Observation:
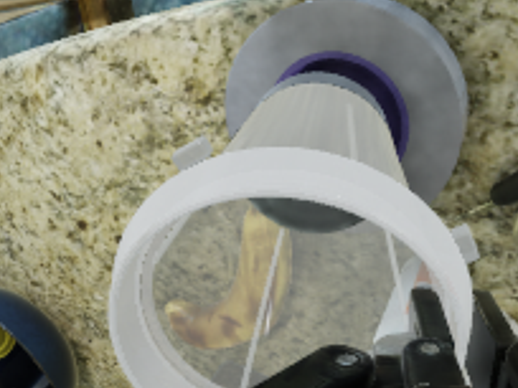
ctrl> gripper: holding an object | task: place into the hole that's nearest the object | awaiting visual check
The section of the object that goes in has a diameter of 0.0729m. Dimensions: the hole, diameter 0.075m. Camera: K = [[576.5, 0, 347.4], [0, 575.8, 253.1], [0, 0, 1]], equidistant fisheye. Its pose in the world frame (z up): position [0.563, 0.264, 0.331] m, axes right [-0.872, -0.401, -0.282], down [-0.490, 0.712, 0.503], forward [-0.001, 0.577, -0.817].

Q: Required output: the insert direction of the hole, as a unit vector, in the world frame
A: [0.00, 0.00, -1.00]
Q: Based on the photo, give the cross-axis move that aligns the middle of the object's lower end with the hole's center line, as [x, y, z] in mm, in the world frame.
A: [0.5, 4.1, 0.0]
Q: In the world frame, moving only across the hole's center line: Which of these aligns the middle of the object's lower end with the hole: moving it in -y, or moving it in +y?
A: +y
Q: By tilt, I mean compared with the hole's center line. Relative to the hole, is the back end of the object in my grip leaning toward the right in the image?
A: Yes
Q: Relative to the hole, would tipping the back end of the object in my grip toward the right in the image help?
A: No
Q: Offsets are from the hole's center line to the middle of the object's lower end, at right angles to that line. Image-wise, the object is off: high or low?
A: High
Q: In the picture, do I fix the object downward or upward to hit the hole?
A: Fix it downward in the picture.
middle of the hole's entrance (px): (336, 123)
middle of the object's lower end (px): (318, 139)
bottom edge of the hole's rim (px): (336, 183)
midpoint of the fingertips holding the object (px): (448, 319)
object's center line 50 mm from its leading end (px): (311, 180)
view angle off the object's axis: 21°
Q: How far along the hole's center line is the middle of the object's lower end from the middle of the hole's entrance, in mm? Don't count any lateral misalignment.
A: Hard to tell at this size: probably 26 to 60 mm. A closer look would help.
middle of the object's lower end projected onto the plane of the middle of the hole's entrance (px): (339, 117)
